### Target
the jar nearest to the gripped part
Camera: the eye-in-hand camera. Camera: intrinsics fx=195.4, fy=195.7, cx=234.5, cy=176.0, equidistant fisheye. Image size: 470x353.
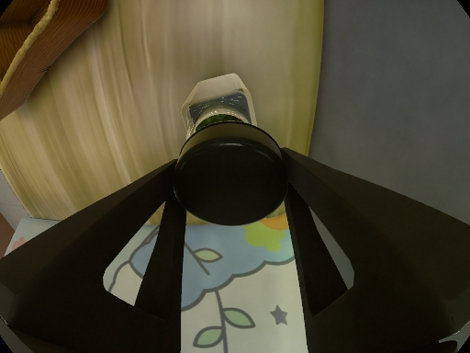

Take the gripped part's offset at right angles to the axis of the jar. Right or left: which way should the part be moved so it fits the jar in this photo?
left

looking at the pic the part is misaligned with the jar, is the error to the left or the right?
to the right

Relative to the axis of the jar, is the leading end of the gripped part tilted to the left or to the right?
right

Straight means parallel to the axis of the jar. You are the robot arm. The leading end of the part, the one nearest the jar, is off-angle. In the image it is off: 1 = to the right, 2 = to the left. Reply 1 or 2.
1
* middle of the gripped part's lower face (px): (230, 170)
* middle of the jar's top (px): (222, 144)
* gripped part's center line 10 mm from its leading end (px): (230, 186)
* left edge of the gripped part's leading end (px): (179, 170)
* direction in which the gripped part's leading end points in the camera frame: [0.00, -0.63, 0.78]
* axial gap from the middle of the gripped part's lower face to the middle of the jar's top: 23 mm
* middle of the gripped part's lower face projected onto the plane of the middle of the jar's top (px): (229, 144)
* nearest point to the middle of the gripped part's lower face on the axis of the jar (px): (222, 170)
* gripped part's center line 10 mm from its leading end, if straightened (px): (232, 185)
